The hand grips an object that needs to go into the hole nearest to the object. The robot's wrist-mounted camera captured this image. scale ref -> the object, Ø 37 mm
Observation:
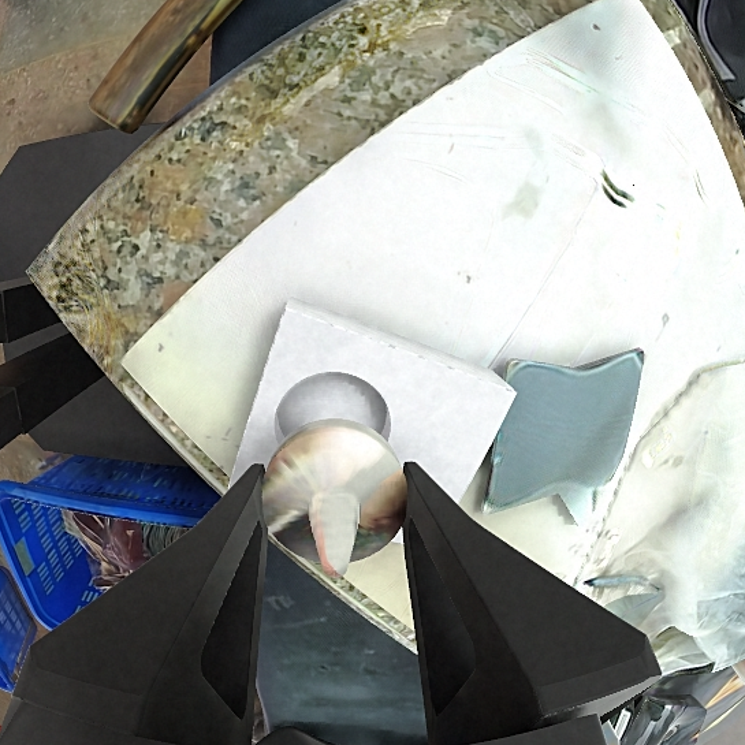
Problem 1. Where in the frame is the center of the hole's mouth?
[332, 427]
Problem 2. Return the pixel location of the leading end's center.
[334, 482]
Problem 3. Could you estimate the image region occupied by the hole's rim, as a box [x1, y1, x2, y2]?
[274, 372, 390, 477]
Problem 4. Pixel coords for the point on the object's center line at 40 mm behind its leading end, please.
[335, 565]
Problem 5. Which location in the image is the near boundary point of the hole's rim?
[330, 371]
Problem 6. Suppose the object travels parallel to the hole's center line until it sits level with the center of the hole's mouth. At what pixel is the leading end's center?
[332, 438]
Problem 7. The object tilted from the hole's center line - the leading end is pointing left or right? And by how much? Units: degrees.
right, 1°
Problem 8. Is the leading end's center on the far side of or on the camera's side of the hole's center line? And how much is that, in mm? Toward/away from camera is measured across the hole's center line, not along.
far side, 3.9 mm
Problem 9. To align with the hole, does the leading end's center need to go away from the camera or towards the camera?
towards
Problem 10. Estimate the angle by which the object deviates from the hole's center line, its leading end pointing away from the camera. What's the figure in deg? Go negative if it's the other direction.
8
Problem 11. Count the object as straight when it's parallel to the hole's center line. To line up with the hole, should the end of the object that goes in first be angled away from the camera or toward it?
toward
